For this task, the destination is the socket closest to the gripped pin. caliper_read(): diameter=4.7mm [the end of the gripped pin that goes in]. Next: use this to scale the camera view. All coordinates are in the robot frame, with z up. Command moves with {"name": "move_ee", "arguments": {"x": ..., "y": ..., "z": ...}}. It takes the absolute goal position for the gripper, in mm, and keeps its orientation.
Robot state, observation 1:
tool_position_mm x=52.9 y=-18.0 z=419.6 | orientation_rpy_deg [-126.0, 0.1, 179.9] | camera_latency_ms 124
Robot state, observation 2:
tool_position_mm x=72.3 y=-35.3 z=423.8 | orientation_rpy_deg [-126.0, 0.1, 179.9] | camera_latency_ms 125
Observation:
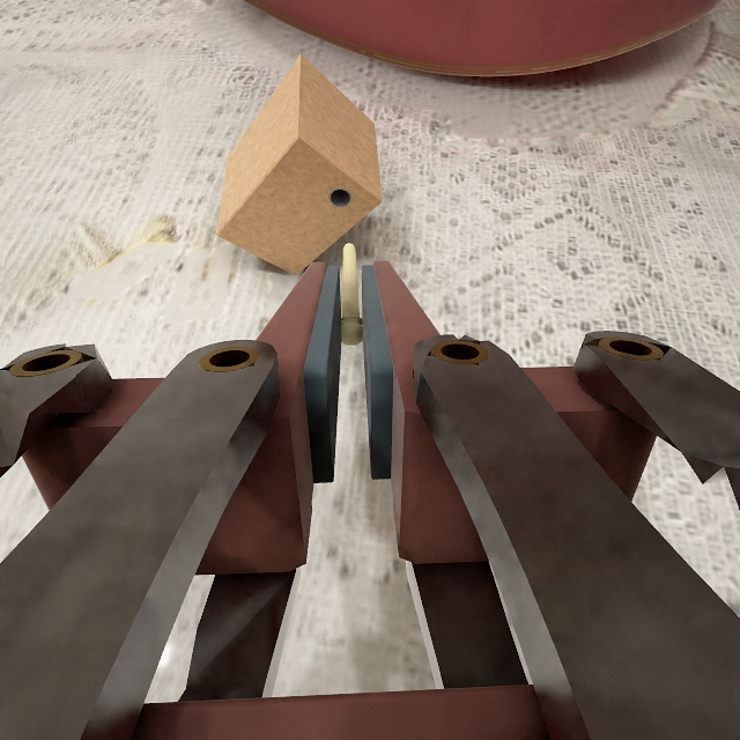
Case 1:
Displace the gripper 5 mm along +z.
{"name": "move_ee", "arguments": {"x": 72.3, "y": -35.3, "z": 428.8}}
